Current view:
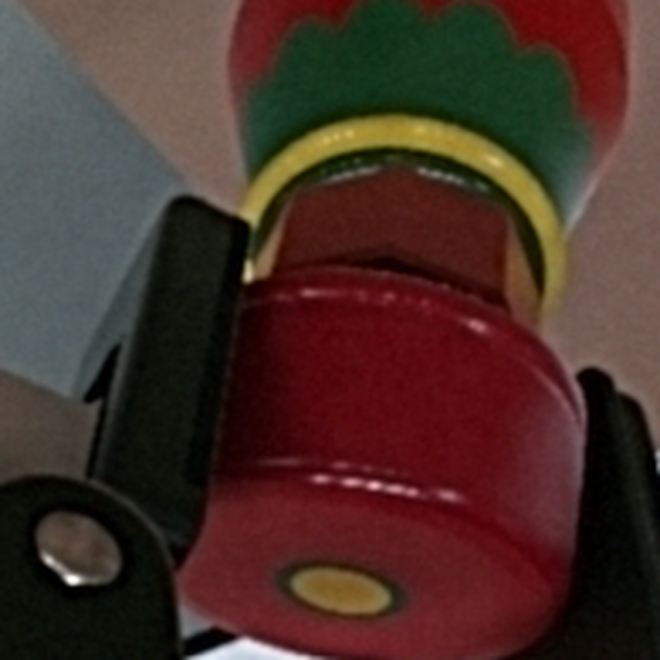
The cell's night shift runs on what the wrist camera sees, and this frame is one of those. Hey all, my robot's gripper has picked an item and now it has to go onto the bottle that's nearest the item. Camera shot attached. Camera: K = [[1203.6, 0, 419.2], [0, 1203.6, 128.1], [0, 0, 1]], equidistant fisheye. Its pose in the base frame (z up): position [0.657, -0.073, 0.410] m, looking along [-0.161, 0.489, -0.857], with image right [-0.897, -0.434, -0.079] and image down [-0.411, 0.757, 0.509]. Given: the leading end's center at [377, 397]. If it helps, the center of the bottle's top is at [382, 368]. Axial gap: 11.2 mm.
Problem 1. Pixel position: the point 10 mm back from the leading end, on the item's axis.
[358, 495]

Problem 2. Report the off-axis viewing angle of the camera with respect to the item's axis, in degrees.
56

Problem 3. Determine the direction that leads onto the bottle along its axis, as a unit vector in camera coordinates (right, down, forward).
[0.08, -0.51, 0.86]

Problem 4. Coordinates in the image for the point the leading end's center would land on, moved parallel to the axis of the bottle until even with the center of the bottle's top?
[390, 315]

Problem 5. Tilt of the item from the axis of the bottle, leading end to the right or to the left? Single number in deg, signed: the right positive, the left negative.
2

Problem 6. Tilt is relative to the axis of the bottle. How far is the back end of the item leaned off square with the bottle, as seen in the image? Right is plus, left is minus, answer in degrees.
-2°

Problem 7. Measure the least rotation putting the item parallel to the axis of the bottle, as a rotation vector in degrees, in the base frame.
[12, 2, 0]

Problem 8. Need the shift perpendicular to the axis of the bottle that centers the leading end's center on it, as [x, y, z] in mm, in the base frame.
[-2.2, 6.5, 0.0]

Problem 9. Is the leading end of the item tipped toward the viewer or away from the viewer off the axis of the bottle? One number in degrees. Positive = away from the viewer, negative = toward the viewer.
-12

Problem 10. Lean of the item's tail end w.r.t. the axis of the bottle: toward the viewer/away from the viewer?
Away

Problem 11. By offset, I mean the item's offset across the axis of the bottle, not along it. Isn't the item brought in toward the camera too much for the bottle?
Yes

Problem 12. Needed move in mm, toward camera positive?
-6.9 mm

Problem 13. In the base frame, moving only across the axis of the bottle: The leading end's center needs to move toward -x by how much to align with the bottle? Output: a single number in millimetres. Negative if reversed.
2.2

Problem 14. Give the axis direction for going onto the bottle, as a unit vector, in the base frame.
[0.00, 0.00, -1.00]

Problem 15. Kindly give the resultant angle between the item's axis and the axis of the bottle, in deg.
12
